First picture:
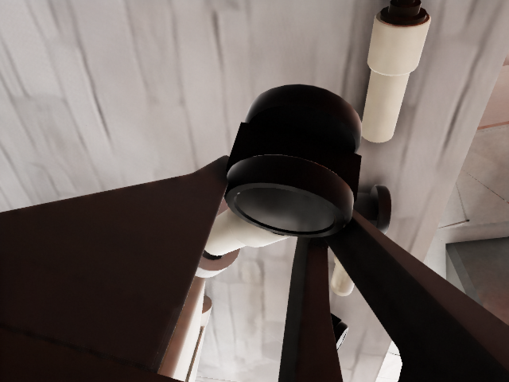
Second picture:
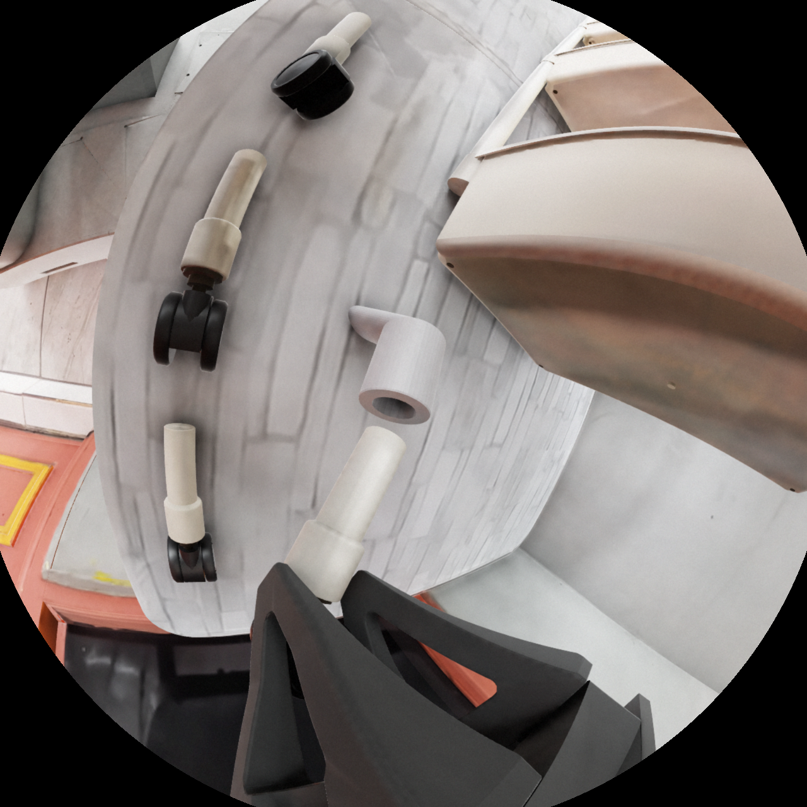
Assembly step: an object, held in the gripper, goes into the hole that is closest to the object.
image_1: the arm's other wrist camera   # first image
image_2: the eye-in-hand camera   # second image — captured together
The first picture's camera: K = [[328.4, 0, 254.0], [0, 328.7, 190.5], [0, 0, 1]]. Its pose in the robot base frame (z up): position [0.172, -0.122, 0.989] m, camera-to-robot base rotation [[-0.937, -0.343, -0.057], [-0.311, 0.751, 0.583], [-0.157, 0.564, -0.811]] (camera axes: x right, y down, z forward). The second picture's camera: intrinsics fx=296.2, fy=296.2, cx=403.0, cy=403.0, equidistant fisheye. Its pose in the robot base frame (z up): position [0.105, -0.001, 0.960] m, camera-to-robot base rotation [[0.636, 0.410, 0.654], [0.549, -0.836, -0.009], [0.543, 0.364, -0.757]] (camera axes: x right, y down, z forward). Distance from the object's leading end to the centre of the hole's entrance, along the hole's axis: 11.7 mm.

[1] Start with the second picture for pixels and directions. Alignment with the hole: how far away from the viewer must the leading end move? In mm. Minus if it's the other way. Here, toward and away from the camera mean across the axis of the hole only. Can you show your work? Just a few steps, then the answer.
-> The second picture: leading end at (386, 438), hole at (393, 408)
The first picture: leading end at (216, 238), hole at (213, 242)
Let g be the gap along the axis, d the offset away from the second picture's camera, and s the offset to the right in the second picture
s ≈ 0.3 mm
In the second picture it looks 10.7 mm out along the axis: 0.91 g + 0.41 d = 10.7
In the first picture it looks -0.2 mm across the axis (right is positive): -0.86 d - 0.52 s = -0.2
Solving: g = 11.7 mm, d = 0.1 mm
Final answer: -0.1
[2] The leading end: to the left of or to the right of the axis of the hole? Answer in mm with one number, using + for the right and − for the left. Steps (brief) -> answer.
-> Leading end at (386, 438), hole at (393, 408)
Gap along the axis ≈ 11.7 mm
Pushed straight in, it lands at (394, 408)
Its miss has a component of 0.9 px to the right
Scale that way ≈ 2.77 px/mm
Offset = 0.9 / 2.77 = 0.3 mm
Final answer: 0.3
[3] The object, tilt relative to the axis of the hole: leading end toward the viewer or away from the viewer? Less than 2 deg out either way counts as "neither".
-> Away
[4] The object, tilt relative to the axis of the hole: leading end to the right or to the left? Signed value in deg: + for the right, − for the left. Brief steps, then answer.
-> Leading end at (386, 438)
50 mm back along its center line: (317, 571)
If it were straight, that would be at (347, 580)
The difference has a component of 30.6 px to the left
At about 3.25 px/mm, that's 30.6 / 3.25 = 9.4 mm
Its tail end leans asin(9.4 / 50) = 11° that way, so its leading end points to the right
Final answer: 11
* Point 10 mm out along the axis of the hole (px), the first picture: (216, 238)
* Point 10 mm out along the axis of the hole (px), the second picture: (386, 433)
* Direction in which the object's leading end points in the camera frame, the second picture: [0.40, -0.77, 0.50]
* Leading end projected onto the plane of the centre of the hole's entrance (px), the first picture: (212, 242)
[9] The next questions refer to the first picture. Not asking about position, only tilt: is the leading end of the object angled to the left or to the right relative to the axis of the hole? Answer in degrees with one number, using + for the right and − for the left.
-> -12
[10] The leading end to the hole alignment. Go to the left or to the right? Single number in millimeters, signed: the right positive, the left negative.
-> 0.3
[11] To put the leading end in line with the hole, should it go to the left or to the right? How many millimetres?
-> Right, 0.3 mm
